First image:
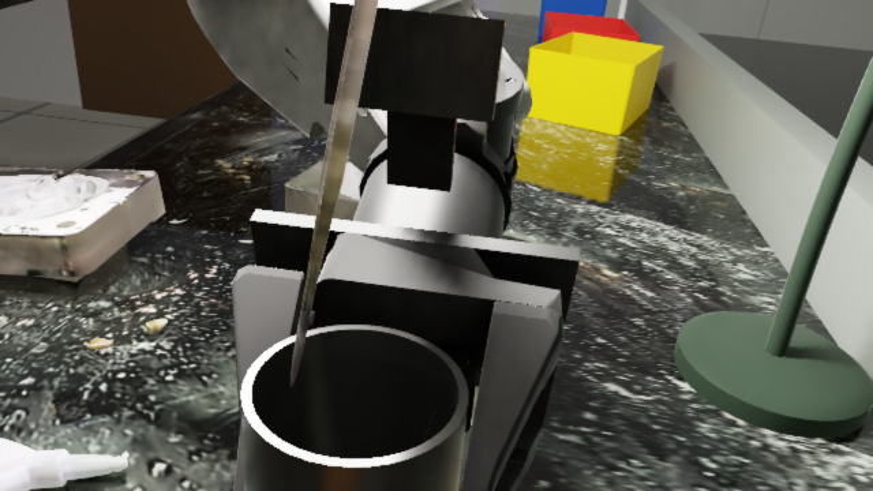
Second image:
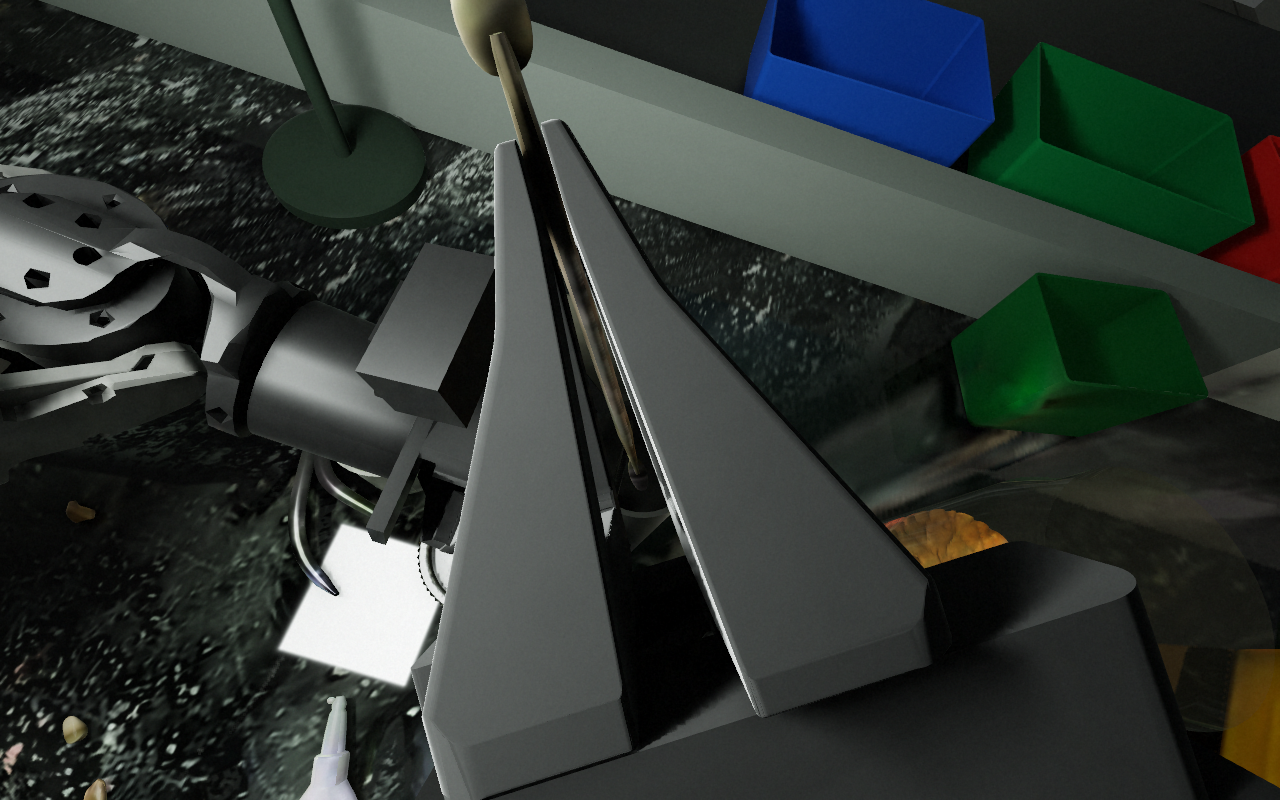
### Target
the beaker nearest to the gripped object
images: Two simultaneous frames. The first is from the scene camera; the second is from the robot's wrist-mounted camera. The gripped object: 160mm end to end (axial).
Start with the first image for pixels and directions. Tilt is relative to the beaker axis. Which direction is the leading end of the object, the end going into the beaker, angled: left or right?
left

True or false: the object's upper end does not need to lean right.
true

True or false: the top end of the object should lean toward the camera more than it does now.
True

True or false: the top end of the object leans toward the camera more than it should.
False

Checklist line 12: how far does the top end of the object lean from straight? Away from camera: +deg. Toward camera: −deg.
17°

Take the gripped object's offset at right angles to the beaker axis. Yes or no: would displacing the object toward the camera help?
No

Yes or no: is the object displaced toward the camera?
Yes

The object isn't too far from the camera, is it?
No, it isn't.

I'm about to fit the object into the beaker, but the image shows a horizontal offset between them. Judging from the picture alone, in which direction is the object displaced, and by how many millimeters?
Left, 13.3 mm.

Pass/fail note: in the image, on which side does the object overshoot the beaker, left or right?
Left

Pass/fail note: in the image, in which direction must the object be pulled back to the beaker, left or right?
Right
